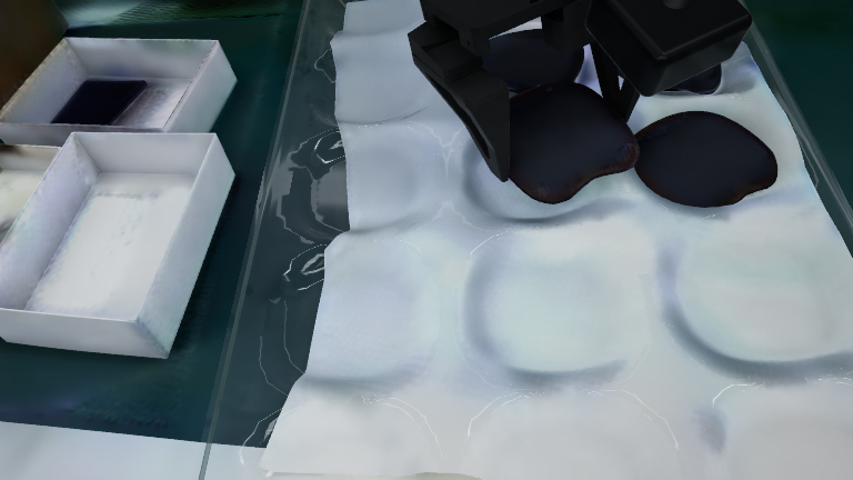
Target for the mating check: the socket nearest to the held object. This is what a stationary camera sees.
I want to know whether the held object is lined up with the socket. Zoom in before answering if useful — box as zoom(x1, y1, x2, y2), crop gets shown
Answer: zoom(360, 30, 750, 420)
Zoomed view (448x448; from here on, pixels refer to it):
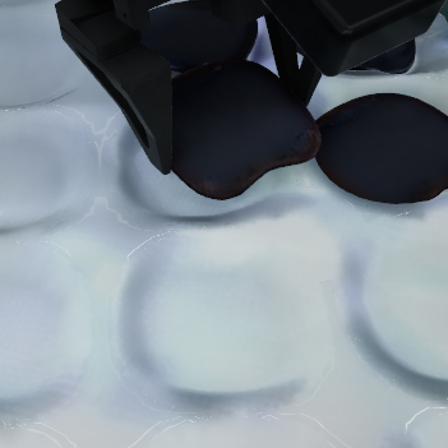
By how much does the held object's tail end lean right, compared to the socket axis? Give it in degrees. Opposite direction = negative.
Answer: 5.6
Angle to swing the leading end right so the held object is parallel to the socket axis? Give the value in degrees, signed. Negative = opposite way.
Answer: 5.6
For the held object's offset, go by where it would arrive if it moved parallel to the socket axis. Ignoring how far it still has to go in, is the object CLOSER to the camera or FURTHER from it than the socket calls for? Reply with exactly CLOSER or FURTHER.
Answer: CLOSER
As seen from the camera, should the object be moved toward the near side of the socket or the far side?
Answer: far
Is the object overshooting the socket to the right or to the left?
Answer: right
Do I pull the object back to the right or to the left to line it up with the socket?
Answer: left
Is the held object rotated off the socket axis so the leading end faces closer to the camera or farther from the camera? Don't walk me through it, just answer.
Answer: farther
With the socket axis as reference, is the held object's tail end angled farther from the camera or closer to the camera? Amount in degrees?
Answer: 7.1° closer
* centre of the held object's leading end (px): x=229, y=127
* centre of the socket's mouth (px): x=190, y=155
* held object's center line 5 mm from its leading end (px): x=231, y=120
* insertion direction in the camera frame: [0.13, 0.62, 0.78]
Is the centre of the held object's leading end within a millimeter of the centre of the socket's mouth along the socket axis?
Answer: no
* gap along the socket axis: 21.1 mm
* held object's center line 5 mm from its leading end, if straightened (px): x=230, y=119
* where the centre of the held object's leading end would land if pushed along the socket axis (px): x=228, y=157
